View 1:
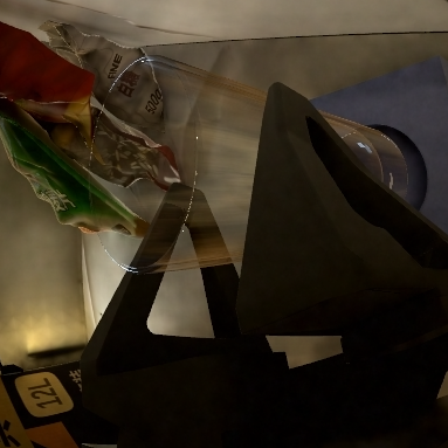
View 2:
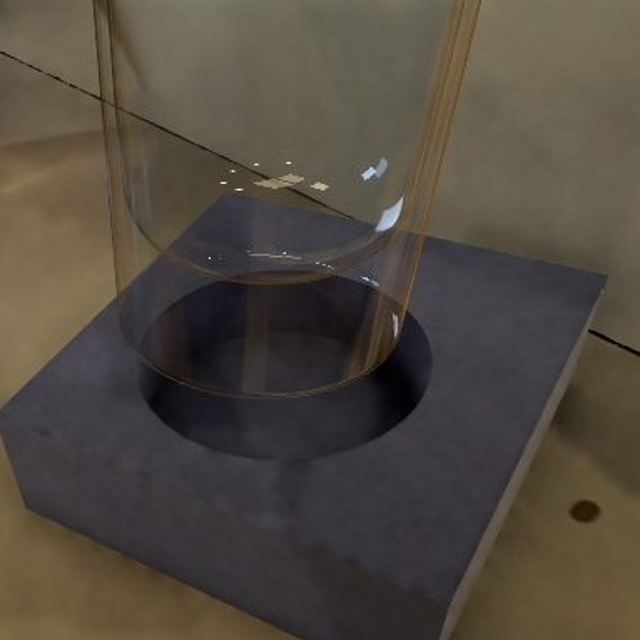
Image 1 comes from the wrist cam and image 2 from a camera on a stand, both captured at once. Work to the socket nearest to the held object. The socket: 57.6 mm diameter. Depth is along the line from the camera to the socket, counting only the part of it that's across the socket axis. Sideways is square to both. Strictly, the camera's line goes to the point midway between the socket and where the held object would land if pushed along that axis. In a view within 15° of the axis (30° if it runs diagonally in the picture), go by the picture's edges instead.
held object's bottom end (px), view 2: (256, 320)
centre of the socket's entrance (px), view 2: (279, 354)
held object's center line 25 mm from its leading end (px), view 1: (333, 179)
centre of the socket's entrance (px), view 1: (374, 180)
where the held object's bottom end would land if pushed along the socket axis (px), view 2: (257, 342)
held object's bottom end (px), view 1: (359, 180)
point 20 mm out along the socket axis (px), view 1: (356, 184)
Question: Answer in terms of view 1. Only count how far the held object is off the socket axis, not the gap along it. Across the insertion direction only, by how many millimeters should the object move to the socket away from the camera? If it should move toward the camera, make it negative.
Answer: -6 mm
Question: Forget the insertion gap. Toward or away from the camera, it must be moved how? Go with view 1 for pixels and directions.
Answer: Toward the camera
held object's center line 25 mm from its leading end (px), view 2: (266, 197)
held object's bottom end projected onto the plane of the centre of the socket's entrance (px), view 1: (364, 179)
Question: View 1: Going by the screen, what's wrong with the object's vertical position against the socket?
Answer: It's high
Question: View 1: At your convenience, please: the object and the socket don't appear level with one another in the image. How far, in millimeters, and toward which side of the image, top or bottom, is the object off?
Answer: Toward the top, 2 mm
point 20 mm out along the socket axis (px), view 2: (281, 267)
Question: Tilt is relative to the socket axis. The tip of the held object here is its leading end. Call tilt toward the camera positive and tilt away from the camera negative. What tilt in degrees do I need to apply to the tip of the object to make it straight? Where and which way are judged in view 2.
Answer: -6°
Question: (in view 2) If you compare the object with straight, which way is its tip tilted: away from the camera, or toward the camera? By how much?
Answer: Toward the camera, 6 degrees
